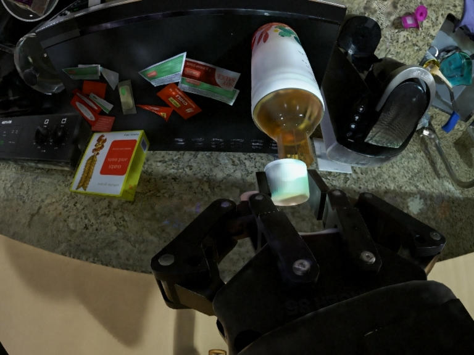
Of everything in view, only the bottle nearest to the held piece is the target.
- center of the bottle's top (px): (296, 161)
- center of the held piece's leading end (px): (285, 168)
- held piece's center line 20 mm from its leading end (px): (286, 193)
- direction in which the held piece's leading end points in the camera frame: [0.03, -0.91, 0.41]
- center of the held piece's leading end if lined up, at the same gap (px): (297, 167)
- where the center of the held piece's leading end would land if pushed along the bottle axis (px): (284, 163)
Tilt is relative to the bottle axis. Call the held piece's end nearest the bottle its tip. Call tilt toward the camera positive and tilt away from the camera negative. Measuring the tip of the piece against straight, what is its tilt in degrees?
+6°
